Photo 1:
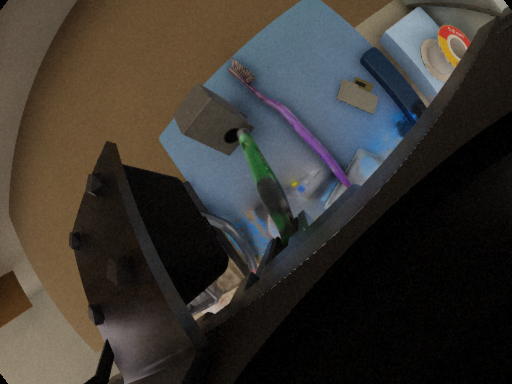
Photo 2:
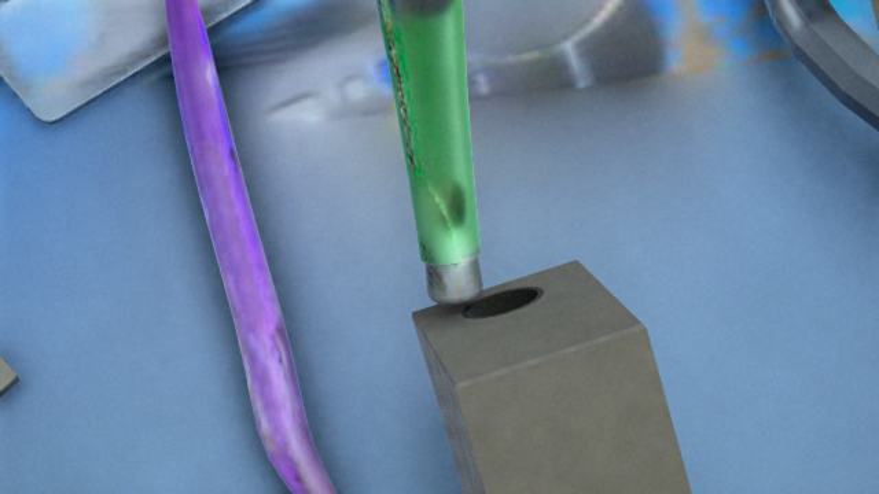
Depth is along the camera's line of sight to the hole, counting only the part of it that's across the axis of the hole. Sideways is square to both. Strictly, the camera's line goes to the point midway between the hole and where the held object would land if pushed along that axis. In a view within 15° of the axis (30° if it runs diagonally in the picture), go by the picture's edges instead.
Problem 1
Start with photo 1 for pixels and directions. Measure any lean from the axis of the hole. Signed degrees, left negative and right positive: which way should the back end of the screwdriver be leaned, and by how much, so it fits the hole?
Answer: +9.3°
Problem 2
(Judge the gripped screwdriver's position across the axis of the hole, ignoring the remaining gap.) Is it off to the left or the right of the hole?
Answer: right
